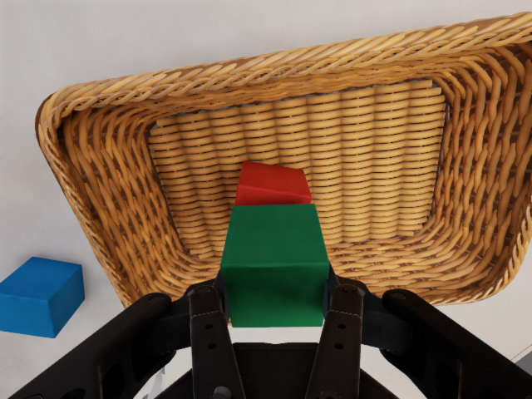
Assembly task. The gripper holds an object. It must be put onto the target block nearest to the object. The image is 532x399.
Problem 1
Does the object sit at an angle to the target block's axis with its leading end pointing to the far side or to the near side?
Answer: near side
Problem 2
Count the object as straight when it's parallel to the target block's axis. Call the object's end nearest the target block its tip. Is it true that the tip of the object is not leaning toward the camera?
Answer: No
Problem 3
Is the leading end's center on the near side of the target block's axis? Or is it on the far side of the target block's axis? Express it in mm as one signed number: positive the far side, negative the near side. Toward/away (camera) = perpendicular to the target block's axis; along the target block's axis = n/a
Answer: 2.4
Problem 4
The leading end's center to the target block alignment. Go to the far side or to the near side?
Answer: near side
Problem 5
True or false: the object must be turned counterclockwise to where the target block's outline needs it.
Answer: False
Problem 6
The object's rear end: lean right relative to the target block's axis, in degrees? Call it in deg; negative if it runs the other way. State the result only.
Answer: -1
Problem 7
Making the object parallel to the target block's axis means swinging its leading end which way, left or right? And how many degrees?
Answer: left, 1 degree
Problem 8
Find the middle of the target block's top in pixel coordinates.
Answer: (269, 222)
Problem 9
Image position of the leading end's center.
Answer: (274, 234)
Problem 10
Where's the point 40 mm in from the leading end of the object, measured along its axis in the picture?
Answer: (275, 284)
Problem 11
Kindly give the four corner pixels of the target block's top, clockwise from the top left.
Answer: (236, 184), (313, 196), (296, 256), (229, 247)
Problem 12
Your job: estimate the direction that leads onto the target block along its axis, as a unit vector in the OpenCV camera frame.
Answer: [0.00, -0.45, 0.89]
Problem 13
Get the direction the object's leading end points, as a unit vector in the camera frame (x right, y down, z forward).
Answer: [0.02, -0.54, 0.84]
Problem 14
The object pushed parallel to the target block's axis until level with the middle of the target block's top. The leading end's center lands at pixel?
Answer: (274, 225)
